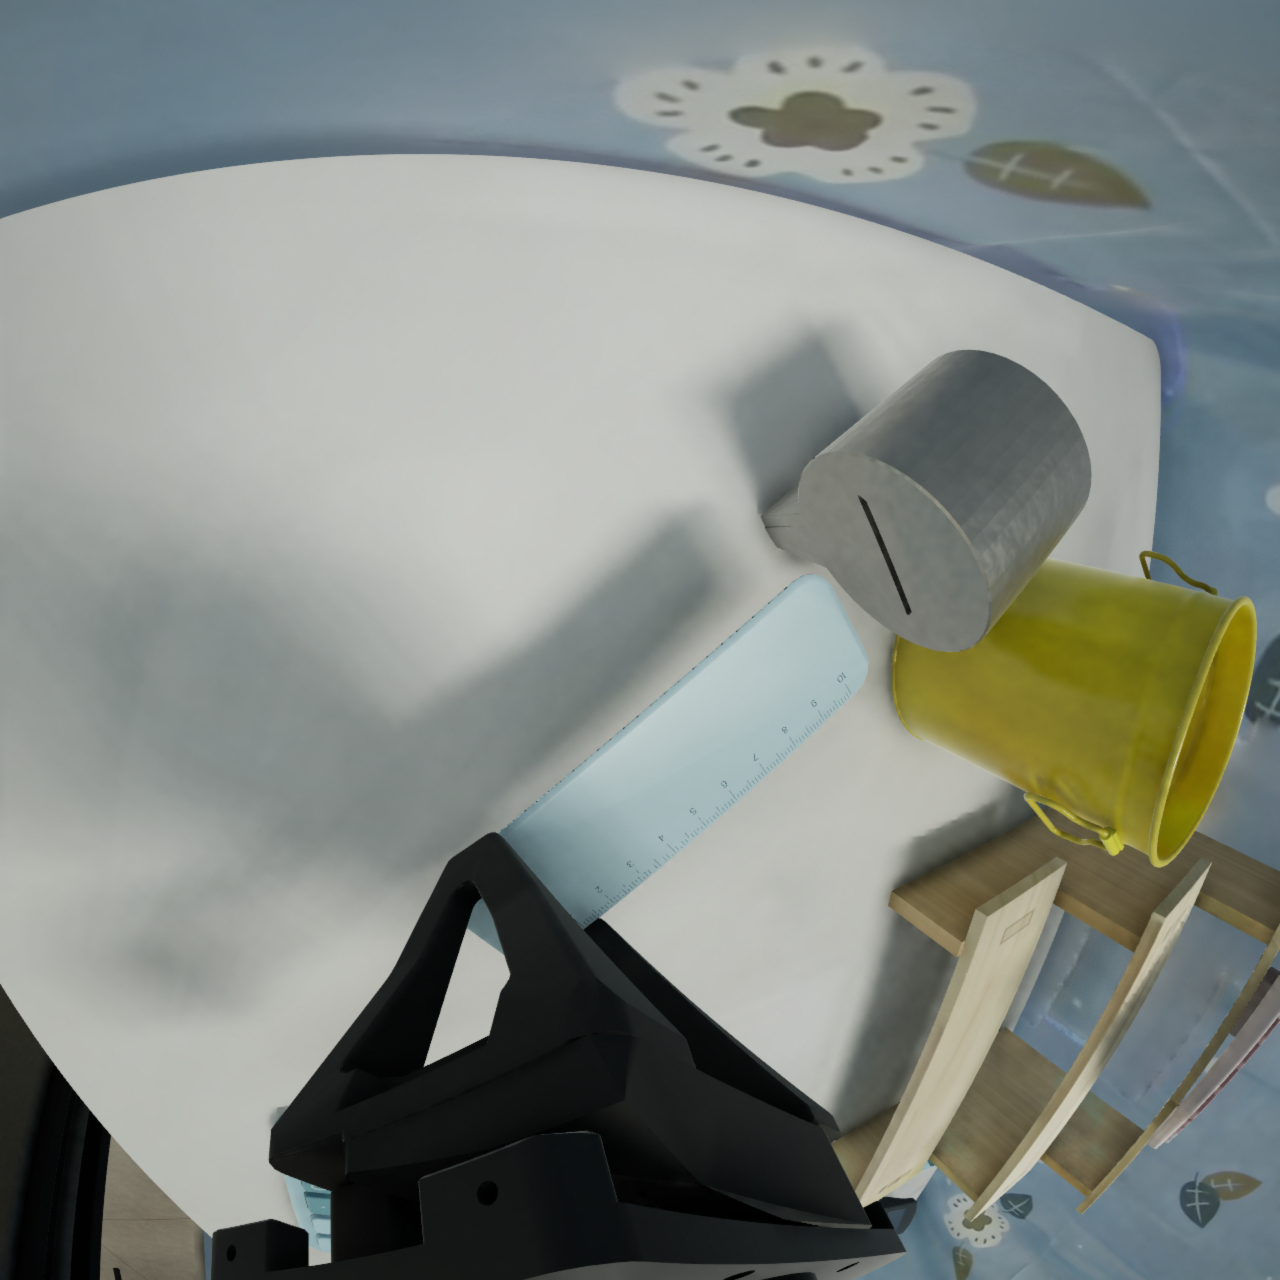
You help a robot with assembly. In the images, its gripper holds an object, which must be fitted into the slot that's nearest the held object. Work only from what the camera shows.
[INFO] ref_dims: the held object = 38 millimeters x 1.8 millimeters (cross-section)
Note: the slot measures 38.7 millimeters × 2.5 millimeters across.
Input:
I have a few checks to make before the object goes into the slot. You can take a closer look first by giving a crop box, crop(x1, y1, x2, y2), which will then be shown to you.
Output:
crop(360, 400, 1070, 1110)
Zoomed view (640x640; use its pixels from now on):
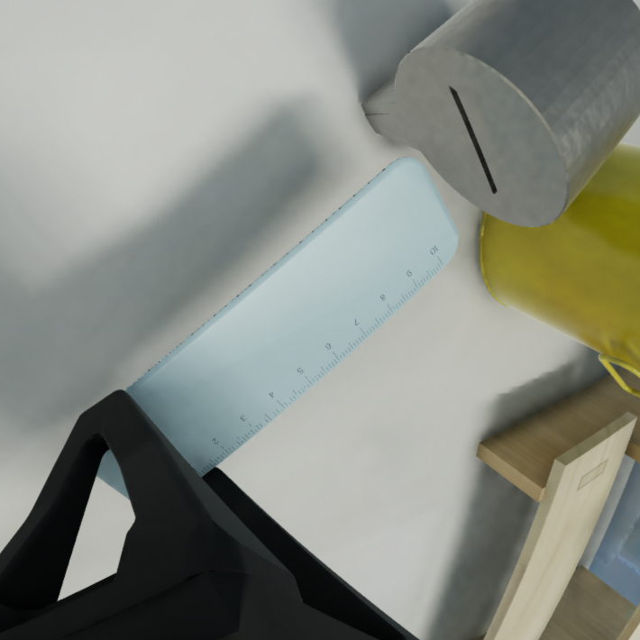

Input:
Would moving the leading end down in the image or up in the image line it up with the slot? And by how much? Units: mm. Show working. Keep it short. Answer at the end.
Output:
Leading end at [442, 198], slot at [475, 143]
Gap along the axis ≈ 17.9 mm
Pushed straight in, it lands at [481, 159]
Its miss has a component of 15.4 px down in the image
Scale that way ≈ 3.5 px/mm
Offset = 15.4 / 3.5 = 4.4 mm
Answer: Up, 4.4 mm

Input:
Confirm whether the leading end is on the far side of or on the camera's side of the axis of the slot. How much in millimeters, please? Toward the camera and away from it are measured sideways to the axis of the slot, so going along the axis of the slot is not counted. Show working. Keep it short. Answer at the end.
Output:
Leading end at [442, 198], slot at [475, 143]
Gap along the axis ≈ 17.9 mm
Pushed straight in, it lands at [481, 159]
Its miss has a component of 7.0 px away from the camera
Scale that way ≈ 1.76 px/mm
Offset = 7.0 / 1.76 = 4.0 mm
Answer: Far side, 4.0 mm

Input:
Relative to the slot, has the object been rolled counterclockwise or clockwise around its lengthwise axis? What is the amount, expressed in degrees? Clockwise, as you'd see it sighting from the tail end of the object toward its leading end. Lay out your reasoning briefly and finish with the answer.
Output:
Across its leading end, its midline runs from [419, 156] to [462, 237]
Matched to the slot, that would run from [421, 156] to [460, 236]
So it's rolled about 2° counterclockwise
Answer: Counterclockwise, 2°

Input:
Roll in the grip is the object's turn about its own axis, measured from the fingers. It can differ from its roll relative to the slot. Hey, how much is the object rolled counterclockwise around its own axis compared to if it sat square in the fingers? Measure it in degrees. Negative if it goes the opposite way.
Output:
+2

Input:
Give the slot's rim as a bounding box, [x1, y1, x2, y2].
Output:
[450, 86, 496, 194]

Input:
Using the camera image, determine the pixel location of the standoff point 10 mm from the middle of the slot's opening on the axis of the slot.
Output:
[453, 164]

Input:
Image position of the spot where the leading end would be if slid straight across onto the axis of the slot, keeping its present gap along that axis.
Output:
[435, 182]

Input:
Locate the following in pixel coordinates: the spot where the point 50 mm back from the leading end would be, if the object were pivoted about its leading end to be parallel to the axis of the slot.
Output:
[311, 323]
